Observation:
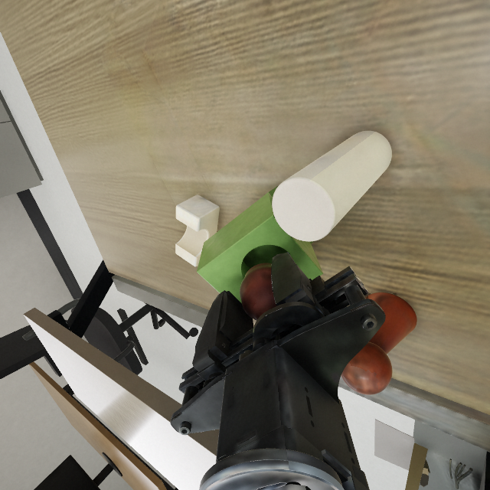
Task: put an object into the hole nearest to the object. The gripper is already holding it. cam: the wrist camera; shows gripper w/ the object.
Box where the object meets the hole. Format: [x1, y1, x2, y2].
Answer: [200, 220, 330, 350]
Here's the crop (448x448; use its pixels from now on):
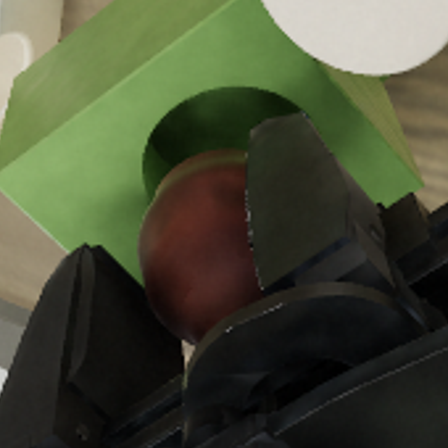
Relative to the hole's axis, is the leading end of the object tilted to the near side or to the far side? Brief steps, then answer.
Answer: If it were straight, the object would be seen about 35° from end-on
It's seen about 40° from end-on
Its back end leans 40 - 35 = 5° to the far side, so its leading end points to the near side
Final answer: near side
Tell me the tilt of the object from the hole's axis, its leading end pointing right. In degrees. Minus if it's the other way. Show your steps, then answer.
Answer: Leading end at (222, 204)
20 mm back along its center line: (238, 282)
If it were straight, that would be at (229, 274)
The difference has a component of 8.1 px right
At about 6.08 px/mm, that's 8.1 / 6.08 = 1.3 mm
Its back end leans asin(1.3 / 20) = 4° that way, so its leading end points left
Final answer: -4
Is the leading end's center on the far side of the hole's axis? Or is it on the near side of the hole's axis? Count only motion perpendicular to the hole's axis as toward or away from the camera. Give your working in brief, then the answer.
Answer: Leading end at (222, 204), hole at (233, 167)
Gap along the axis ≈ 1.9 mm
Pushed straight in, it lands at (221, 198)
Its miss has a component of 30.0 px to the far side
Scale that way ≈ 4.63 px/mm
Offset = 30.0 / 4.63 = 6.5 mm
Final answer: far side
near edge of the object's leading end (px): (215, 147)
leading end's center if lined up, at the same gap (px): (234, 173)
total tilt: 7°
